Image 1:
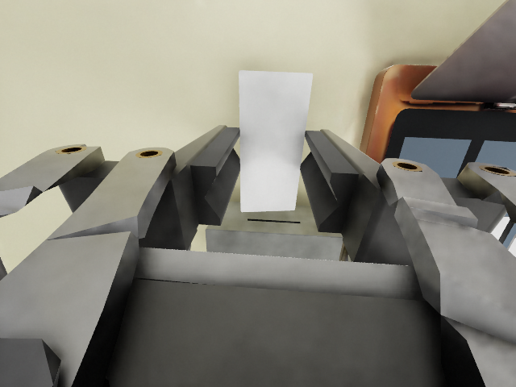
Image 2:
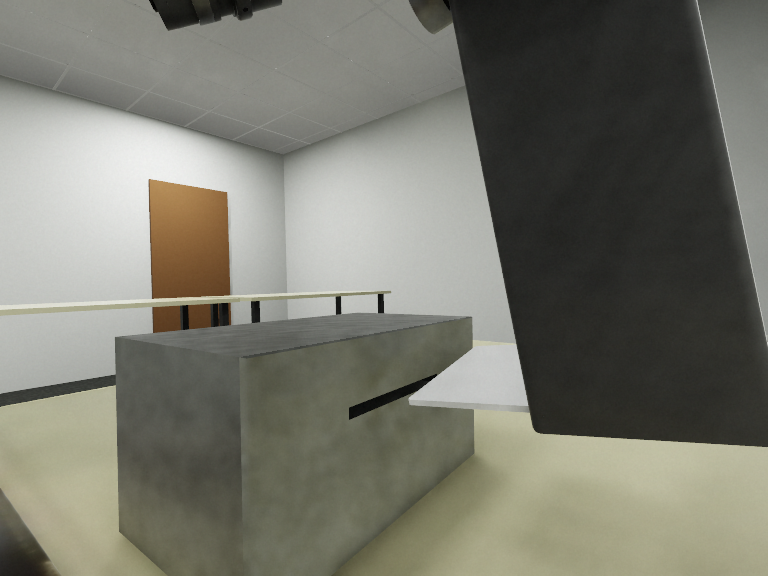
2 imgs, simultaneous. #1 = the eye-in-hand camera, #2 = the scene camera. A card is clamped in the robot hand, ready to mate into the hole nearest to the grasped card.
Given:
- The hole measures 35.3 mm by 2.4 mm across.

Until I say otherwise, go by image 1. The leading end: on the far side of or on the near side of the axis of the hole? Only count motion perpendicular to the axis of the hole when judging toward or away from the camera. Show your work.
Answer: Image 1: leading end at (268, 210), hole at (273, 221)
Image 2: leading end at (446, 371), hole at (399, 393)
Let g be the gap along the axis, d the offset away from image 1's camera, and s the offset to the right in image 1
s ≈ -4.0 mm
In image 1 it looks 6.1 mm out along the axis: 0.88 g + 0.48 d + 0.01 s = 6.1
In image 2 it looks -6.6 mm across the axis (down is positive): 0.96 d + 0.29 s = -6.6
Solving: g = 10.1 mm, d = -5.7 mm
So: near side

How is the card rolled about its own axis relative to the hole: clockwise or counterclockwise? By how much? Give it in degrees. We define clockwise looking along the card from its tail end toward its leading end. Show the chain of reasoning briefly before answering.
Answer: Across its leading end, its midline runs from (240, 211) to (294, 209)
Matched to the hole, that would run from (241, 209) to (295, 212)
So it's rolled about 10° counterclockwise
So: counterclockwise, 10°

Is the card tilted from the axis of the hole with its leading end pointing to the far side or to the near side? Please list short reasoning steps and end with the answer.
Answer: If it were straight, the card would be seen about 64° from end-on
It's seen about 58° from end-on
Its tail end leans 64 - 58 = 6° to the near side, so its leading end points to the far side
So: far side

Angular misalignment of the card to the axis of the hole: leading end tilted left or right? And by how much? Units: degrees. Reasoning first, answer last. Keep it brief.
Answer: Leading end at (268, 210)
50 mm back along its center line: (273, 127)
If it were straight, that would be at (272, 126)
The difference has a component of 0.6 px right
At about 1.92 px/mm, that's 0.6 / 1.92 = 0.3 mm
Its tail end leans asin(0.3 / 50) = 0° that way
So: 0°
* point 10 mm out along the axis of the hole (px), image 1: (274, 207)
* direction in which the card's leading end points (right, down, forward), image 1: [-0.03, 0.88, 0.46]
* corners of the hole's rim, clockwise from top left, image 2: (348, 407), (436, 373), (437, 382), (349, 419)
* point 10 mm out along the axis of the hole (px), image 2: (437, 400)
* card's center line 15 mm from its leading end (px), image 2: (512, 371)
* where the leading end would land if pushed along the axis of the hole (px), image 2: (409, 366)
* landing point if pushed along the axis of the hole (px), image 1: (267, 225)
